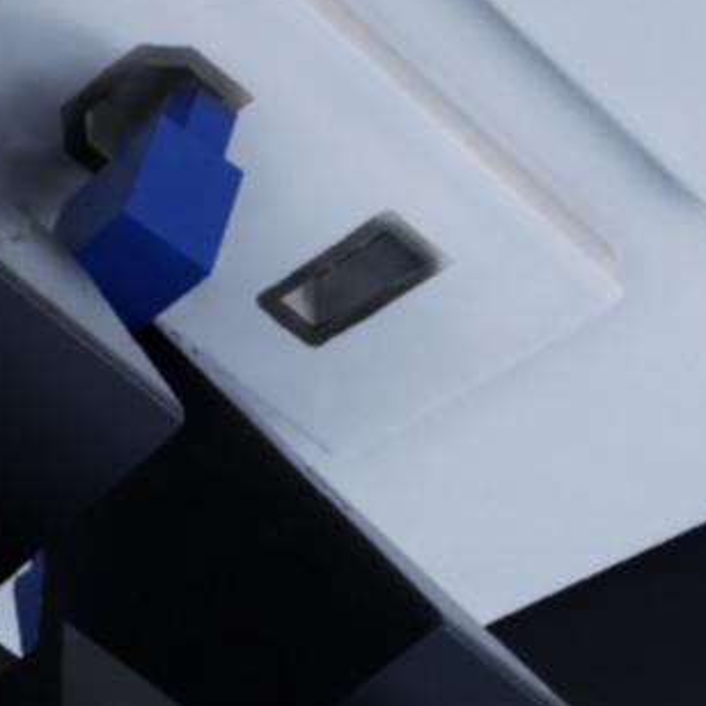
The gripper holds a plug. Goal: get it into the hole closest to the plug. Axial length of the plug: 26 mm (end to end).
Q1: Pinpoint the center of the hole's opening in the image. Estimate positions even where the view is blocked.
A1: (144, 114)
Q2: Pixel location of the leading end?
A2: (172, 132)
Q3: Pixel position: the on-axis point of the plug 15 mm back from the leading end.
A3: (141, 215)
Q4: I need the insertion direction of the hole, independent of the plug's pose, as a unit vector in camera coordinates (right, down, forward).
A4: [0.14, -0.56, 0.82]
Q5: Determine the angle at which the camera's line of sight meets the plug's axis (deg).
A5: 44
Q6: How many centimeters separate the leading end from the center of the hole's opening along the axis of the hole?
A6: 0.29 cm
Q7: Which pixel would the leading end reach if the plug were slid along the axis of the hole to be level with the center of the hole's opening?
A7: (174, 117)
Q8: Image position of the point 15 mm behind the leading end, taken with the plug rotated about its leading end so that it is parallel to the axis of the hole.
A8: (160, 210)
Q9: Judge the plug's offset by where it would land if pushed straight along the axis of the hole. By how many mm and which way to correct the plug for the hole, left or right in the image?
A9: 3.8 mm left
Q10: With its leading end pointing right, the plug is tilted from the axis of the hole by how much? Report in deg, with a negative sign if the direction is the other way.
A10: 8
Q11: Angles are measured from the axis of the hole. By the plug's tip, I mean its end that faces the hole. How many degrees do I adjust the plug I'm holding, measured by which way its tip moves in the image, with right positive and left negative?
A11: -8°
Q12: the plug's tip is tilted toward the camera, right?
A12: yes
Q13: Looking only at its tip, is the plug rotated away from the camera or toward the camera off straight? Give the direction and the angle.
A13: Toward the camera, 6°
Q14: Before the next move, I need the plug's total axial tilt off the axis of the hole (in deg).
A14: 10
